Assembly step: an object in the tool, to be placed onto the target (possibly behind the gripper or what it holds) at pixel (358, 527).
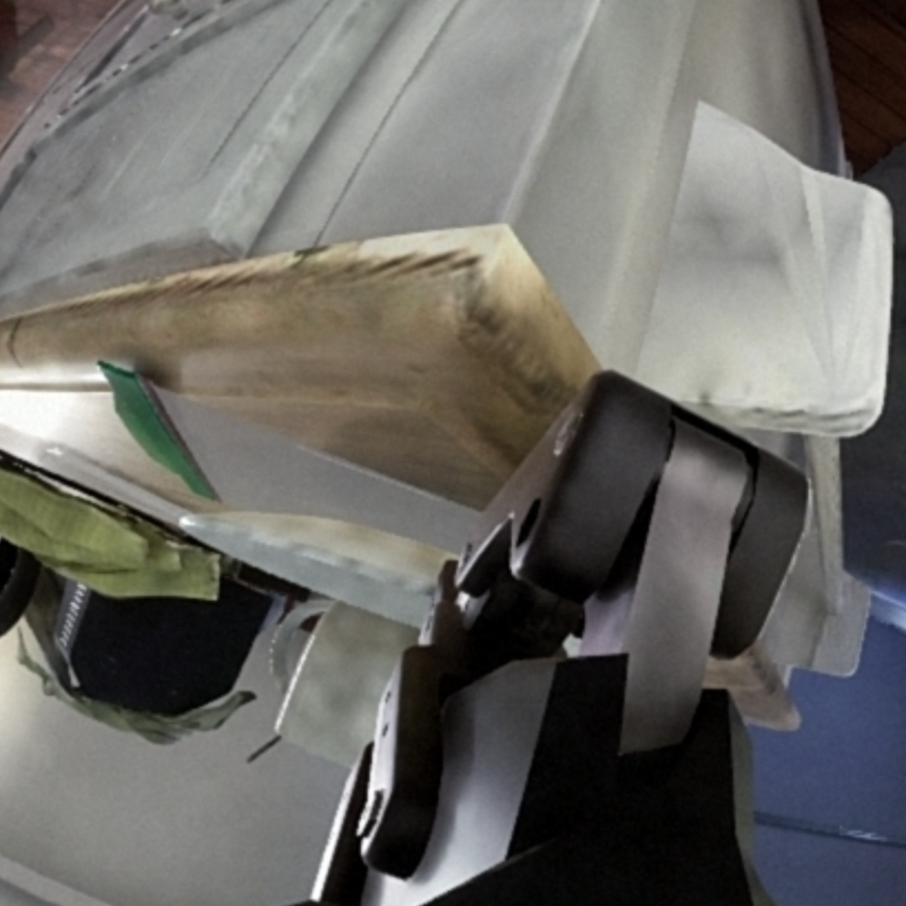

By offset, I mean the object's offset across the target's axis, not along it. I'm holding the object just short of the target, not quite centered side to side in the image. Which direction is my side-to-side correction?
Leftward.
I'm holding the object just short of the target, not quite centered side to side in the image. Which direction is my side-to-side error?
Rightward.
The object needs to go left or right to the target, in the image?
Left
